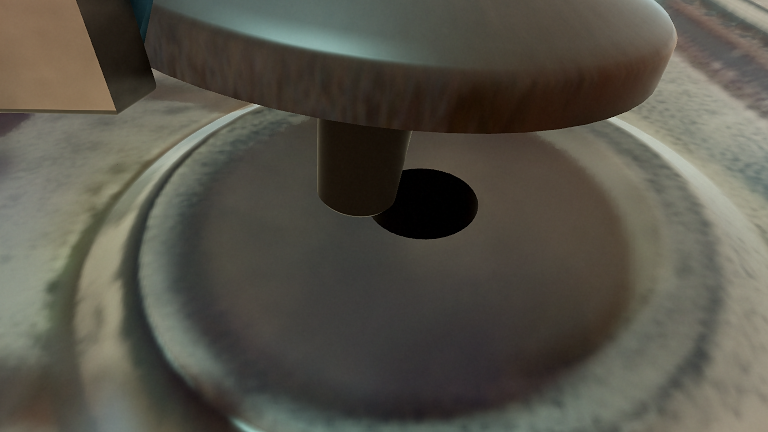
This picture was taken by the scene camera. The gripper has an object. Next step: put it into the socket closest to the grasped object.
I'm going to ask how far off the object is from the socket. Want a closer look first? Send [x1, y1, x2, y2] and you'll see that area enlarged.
[210, 0, 580, 370]
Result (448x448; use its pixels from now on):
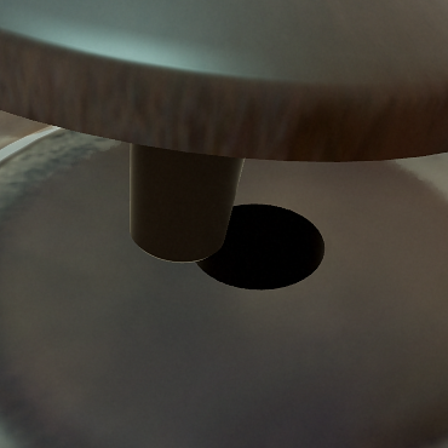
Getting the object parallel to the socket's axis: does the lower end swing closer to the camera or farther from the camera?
Farther
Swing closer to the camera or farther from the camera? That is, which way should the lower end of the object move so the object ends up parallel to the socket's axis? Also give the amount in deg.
Farther, 5°
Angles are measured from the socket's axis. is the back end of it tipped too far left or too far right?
right
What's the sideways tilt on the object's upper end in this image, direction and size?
Right, 8°
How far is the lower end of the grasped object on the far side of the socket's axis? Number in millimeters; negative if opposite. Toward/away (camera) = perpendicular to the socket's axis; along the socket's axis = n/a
-1.9
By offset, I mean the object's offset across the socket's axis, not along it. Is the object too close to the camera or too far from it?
Too close
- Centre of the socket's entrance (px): (257, 243)
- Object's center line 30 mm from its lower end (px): (200, 43)
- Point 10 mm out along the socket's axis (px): (259, 191)
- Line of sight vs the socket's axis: 51°
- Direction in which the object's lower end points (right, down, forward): [-0.13, 0.80, 0.59]
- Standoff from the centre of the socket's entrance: 3.1 mm
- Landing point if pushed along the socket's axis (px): (177, 252)
